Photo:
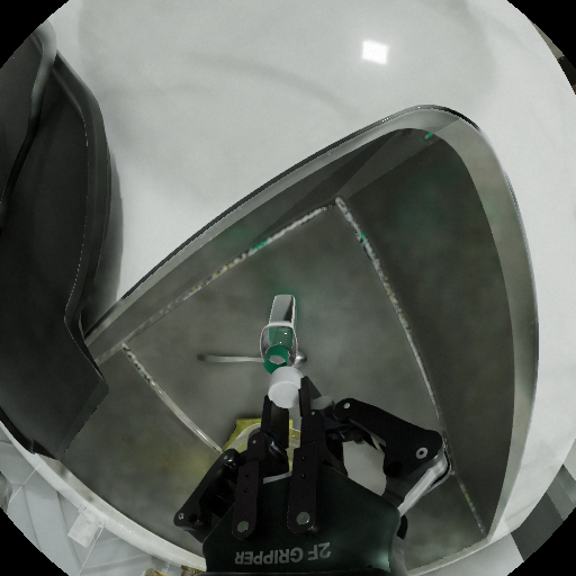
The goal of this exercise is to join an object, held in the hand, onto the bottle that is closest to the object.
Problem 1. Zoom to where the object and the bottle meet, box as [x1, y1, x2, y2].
[240, 310, 360, 430]
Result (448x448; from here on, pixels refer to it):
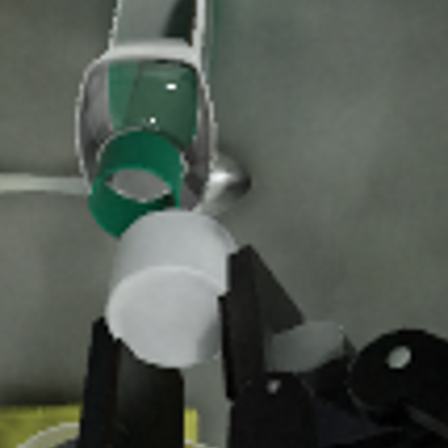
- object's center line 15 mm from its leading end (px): [172, 309]
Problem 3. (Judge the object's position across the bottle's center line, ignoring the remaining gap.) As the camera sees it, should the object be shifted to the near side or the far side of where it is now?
the far side
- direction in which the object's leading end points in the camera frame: [0.05, -0.25, 0.97]
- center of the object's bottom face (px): [177, 260]
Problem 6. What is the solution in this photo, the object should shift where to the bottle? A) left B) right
A
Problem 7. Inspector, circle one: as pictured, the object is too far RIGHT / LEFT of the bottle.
Right
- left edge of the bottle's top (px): [88, 198]
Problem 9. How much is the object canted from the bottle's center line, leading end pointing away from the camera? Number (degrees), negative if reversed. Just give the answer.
+1
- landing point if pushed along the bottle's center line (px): [184, 180]
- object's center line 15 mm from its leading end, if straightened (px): [172, 310]
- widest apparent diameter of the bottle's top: 92 px
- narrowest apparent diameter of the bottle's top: 75 px
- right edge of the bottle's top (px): [180, 211]
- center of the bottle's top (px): [134, 204]
